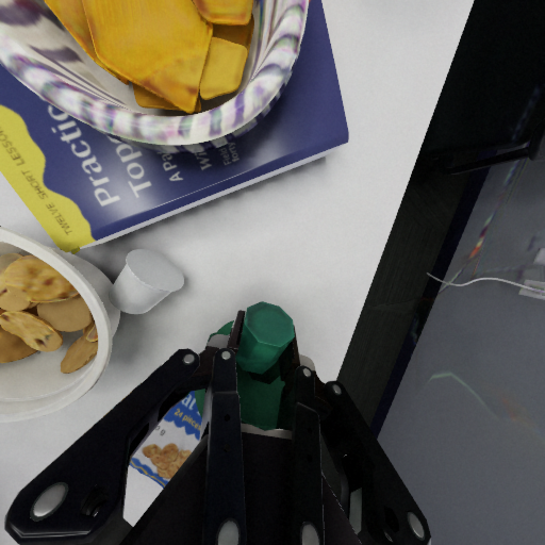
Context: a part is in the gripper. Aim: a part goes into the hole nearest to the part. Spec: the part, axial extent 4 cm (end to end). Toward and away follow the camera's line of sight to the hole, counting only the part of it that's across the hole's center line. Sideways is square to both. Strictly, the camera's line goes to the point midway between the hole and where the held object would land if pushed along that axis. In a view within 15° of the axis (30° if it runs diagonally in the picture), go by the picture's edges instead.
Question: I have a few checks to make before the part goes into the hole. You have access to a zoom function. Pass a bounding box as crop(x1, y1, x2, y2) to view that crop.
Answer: crop(160, 280, 290, 410)
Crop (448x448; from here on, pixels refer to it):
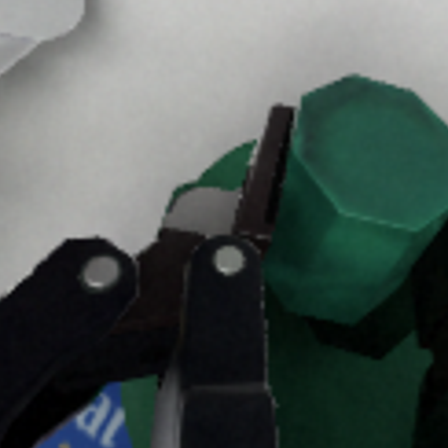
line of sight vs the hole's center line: 41 deg

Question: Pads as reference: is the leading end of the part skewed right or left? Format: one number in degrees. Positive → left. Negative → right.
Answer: -1
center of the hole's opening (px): x=352, y=275
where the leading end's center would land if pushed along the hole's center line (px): x=310, y=265

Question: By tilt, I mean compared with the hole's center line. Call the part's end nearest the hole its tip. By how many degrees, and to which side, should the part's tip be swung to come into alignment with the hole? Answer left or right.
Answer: 5 degrees, left

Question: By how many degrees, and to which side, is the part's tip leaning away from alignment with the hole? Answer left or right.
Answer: 5 degrees, right

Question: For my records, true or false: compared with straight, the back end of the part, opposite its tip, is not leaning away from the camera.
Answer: True

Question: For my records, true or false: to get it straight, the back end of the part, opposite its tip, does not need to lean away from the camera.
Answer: False
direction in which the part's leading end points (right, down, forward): [-0.34, 0.78, 0.53]
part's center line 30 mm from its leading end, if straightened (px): x=384, y=164
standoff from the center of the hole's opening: 10.4 mm
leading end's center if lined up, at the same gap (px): x=370, y=252

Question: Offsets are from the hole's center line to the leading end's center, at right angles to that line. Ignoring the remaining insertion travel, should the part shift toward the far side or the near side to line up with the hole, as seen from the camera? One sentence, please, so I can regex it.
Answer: It should shift toward the far side.

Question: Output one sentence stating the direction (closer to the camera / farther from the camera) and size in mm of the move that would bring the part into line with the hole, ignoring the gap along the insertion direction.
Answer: Move it 6.6 mm farther from the camera.
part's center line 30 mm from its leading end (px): x=366, y=167
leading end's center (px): x=328, y=241
